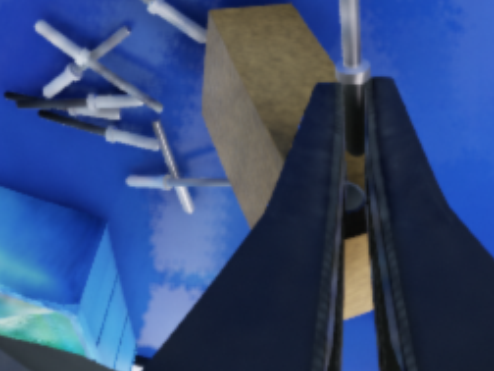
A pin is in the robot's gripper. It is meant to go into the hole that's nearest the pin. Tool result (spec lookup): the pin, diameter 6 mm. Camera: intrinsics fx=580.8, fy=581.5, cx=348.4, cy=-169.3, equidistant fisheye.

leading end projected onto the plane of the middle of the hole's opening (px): (347, 186)

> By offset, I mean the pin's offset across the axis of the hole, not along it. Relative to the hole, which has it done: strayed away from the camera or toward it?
away

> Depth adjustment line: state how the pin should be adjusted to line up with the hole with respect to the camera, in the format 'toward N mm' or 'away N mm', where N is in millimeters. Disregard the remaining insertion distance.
toward 2.9 mm
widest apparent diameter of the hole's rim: 36 px
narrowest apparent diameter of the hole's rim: 26 px
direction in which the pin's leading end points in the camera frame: [0.05, 0.99, 0.12]

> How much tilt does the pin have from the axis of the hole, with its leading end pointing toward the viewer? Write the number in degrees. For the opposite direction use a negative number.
5

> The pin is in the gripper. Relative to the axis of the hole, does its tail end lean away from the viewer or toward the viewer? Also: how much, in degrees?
away, 5°
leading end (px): (357, 152)
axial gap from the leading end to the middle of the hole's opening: 10.1 mm
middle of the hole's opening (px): (344, 196)
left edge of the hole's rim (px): (326, 191)
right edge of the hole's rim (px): (362, 201)

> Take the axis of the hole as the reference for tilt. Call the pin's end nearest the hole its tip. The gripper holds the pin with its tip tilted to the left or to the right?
The tip is tilted to the right.

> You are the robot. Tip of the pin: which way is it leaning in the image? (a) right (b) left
a
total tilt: 15°
